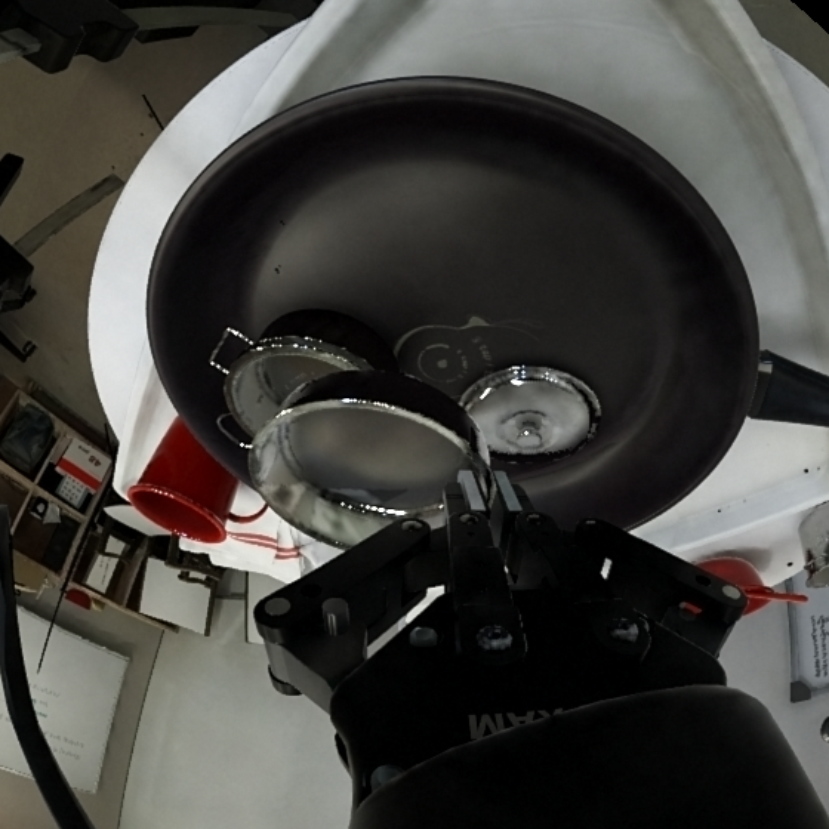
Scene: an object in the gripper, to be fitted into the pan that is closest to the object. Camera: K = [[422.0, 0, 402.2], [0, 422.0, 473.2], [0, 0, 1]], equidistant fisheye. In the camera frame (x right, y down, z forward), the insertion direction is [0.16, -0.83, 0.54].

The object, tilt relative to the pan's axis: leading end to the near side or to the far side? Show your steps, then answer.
If it were straight, the object would be seen about 55° from end-on
It's seen about 49° from end-on
Its tail end leans 55 - 49 = 6° to the near side, so its leading end points to the far side
Final answer: far side
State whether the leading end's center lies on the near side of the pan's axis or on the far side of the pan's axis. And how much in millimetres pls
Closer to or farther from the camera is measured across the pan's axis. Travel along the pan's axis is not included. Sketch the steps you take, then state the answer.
Leading end at (379, 451), pan at (436, 431)
Gap along the axis ≈ 29.9 mm
Pushed straight in, it lands at (392, 400)
Its miss has a component of 22.5 px to the near side
Scale that way ≈ 1.36 px/mm
Offset = 22.5 / 1.36 = 16.5 mm
Final answer: 16.5 mm to the near side
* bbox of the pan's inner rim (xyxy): [153, 94, 746, 554]
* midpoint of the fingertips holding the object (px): (478, 491)
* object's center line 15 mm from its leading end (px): (373, 479)
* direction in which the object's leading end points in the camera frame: [0.14, -0.77, 0.63]
